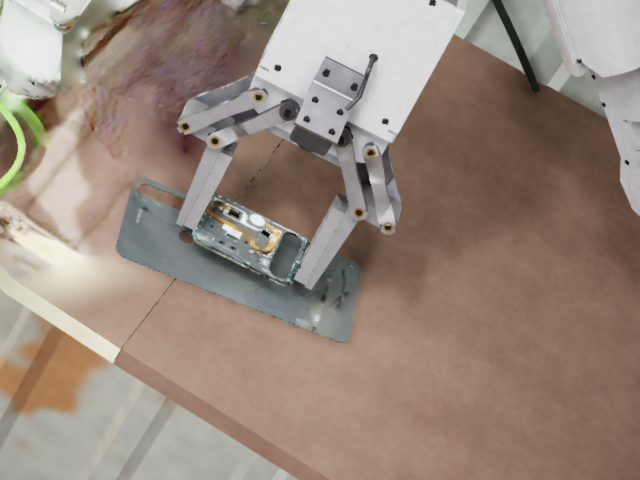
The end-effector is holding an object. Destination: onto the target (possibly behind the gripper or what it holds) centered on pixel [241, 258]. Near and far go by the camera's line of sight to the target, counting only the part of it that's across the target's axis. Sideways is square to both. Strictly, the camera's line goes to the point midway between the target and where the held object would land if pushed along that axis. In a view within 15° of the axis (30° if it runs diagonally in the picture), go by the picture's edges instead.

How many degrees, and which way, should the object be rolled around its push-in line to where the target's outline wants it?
8° counterclockwise.
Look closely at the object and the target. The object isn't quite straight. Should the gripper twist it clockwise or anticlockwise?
anticlockwise
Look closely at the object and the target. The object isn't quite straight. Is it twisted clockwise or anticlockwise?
clockwise
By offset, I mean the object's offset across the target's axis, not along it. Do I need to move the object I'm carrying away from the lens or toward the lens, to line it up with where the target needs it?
I need to move it toward the lens.
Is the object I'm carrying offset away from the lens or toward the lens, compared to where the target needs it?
It's offset away from the lens.
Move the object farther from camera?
No
